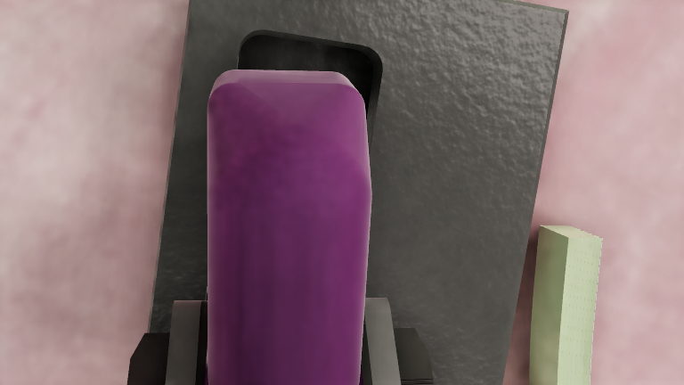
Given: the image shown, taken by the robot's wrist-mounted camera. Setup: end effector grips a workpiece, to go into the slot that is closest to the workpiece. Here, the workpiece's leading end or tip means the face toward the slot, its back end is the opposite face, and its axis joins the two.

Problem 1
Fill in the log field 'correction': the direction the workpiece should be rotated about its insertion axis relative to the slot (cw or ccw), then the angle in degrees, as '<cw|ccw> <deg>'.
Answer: cw 7
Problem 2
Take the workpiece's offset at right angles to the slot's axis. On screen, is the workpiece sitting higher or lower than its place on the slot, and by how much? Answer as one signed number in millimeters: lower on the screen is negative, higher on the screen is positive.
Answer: -6 mm
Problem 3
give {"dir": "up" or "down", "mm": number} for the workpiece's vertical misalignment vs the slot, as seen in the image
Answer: {"dir": "down", "mm": 6}
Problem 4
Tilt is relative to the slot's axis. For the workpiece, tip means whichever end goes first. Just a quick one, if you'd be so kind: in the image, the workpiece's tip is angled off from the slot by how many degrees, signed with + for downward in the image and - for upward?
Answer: -10°
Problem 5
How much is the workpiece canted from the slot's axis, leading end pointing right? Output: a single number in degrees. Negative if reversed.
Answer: 1
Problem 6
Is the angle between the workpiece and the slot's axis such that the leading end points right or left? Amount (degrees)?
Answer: 1 degree right
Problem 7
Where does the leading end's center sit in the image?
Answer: (281, 225)
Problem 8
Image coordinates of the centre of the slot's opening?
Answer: (292, 194)
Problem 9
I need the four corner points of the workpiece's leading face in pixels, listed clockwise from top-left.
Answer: (212, 67), (354, 71), (340, 361), (215, 363)
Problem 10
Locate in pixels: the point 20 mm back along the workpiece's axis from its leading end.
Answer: (284, 262)
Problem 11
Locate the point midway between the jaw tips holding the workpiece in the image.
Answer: (281, 351)
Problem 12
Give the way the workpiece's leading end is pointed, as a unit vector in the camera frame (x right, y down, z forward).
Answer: [-0.11, -0.30, 0.95]
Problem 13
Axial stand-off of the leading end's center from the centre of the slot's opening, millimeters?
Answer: Hard to tell from nearly end-on: probably 0 to 14 mm. A look from the side would help.
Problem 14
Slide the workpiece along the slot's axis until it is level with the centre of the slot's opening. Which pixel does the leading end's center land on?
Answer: (279, 220)
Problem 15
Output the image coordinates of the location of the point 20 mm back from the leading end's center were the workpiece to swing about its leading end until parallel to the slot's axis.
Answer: (286, 243)
